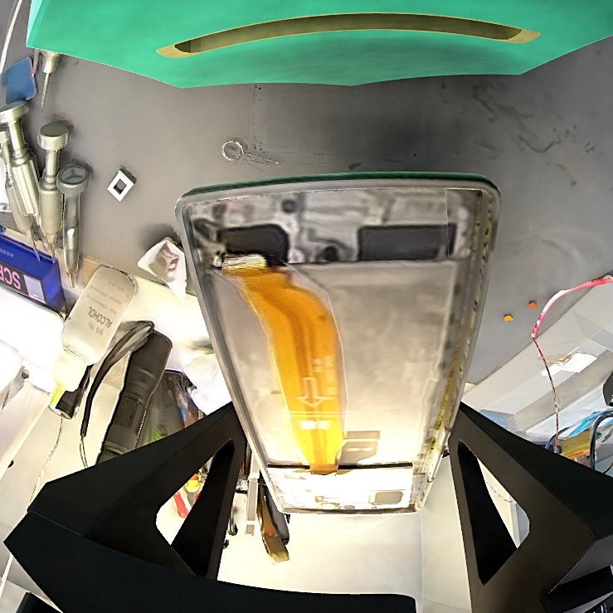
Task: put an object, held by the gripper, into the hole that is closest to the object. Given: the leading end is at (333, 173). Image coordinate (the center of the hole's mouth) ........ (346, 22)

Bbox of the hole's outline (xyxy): [175, 13, 521, 52]
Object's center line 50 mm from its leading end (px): (343, 355)
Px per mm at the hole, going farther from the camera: 1.8
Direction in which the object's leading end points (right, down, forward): [-0.06, -0.83, -0.55]
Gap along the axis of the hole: 34.3 mm
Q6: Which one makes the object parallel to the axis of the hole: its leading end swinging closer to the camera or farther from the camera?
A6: Farther
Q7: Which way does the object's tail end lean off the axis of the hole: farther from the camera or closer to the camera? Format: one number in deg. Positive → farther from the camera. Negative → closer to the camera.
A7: 9
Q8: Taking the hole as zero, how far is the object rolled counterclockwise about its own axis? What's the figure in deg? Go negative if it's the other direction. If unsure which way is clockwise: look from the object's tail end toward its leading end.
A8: -1
